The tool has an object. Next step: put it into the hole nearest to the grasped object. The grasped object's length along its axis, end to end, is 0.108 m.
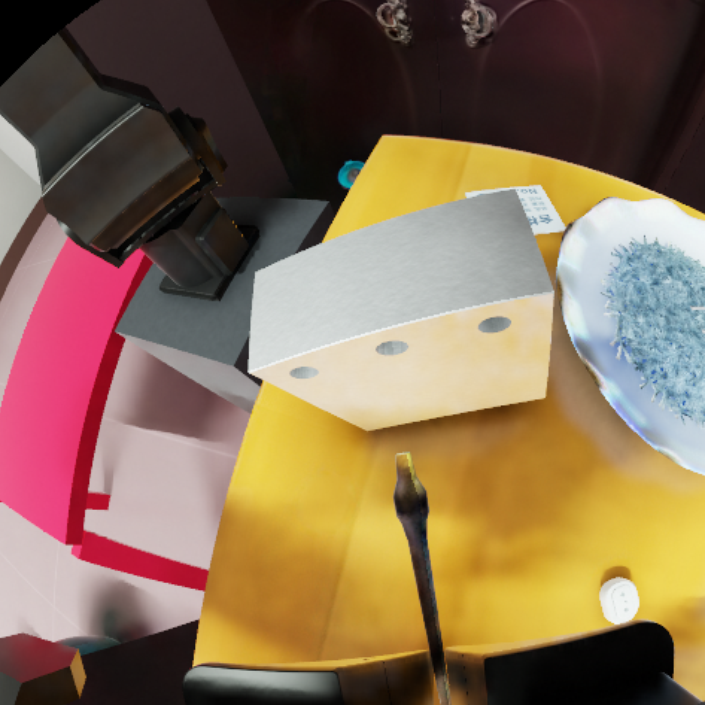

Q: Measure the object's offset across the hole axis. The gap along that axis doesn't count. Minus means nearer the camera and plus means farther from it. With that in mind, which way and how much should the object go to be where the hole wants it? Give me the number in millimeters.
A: +2.1 mm
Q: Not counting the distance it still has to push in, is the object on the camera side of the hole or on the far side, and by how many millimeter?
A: On the camera side, 2.1 mm.
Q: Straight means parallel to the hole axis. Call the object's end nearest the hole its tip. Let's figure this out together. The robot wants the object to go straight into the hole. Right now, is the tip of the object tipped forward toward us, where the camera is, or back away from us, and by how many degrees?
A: Forward toward us, 17 degrees.
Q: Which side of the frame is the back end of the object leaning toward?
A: Right
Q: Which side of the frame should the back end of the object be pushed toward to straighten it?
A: Left
